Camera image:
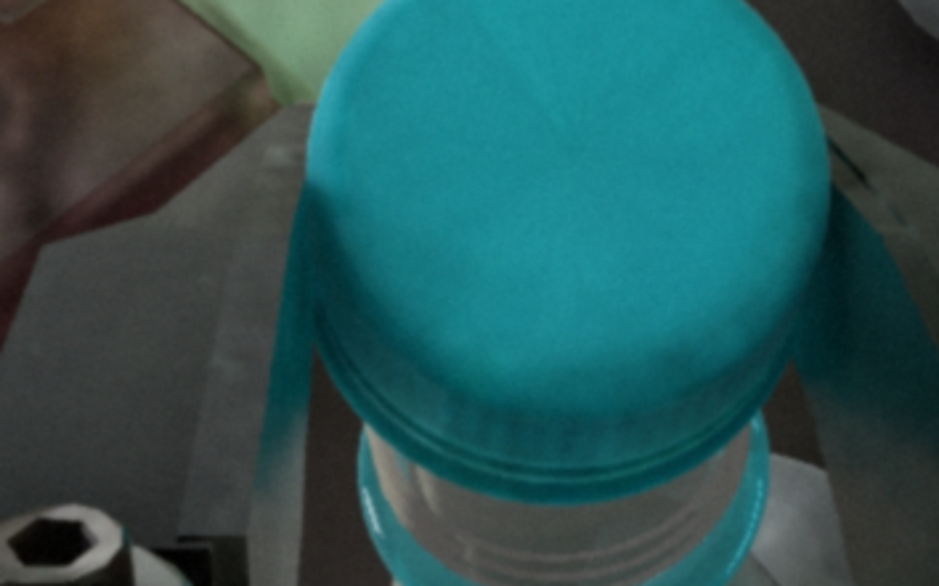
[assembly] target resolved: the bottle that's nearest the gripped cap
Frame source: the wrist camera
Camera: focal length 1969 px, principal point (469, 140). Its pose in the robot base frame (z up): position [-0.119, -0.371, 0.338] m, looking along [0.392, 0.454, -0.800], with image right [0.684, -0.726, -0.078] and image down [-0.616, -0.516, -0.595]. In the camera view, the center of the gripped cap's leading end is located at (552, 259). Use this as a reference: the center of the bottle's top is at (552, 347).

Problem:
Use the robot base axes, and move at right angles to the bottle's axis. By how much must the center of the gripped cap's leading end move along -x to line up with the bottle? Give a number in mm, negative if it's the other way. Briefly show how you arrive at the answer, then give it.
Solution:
Move right ≈ -0.5 mm, along [0.72, -0.70, 0.00]
Move farther from the camera ≈ -2.9 mm, along [0.70, 0.72, 0.00]
x: -0.5 × 0.72 + -2.9 × 0.7 = -2.4 mm
So: 2.4
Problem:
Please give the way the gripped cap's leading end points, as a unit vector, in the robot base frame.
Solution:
[0.10, 0.22, -0.97]
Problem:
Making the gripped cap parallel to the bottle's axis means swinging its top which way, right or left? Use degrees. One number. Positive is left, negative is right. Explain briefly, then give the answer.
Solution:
Leading end at (552, 259)
10 mm back along its center line: (562, 200)
If it were straight, that would be at (545, 168)
The difference has a component of 14.5 px right
At about 16.8 px/mm, that's 14.5 / 16.8 = 0.9 mm
Its top leans asin(0.9 / 10) = 5° that way, so its leading end points left
So: 5
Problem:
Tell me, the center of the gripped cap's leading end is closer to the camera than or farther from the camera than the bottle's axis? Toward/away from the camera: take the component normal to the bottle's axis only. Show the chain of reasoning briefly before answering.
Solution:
Leading end at (552, 259), bottle at (552, 347)
Gap along the axis ≈ 6.1 mm
Pushed straight on, it lands at (556, 309)
Its miss has a component of 37.3 px farther from the camera
Scale that way ≈ 13.03 px/mm
Offset = 37.3 / 13.03 = 2.9 mm
So: farther
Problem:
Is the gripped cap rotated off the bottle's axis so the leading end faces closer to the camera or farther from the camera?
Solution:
farther
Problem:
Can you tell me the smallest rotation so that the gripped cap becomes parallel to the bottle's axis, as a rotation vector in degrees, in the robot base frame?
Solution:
[-13, 6, 0]
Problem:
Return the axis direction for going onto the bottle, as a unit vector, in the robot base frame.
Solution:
[0.00, 0.00, -1.00]
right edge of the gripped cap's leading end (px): (802, 246)
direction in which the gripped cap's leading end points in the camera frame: [-0.02, 0.40, 0.92]
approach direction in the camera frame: [0.08, 0.59, 0.80]
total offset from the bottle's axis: 2.9 mm
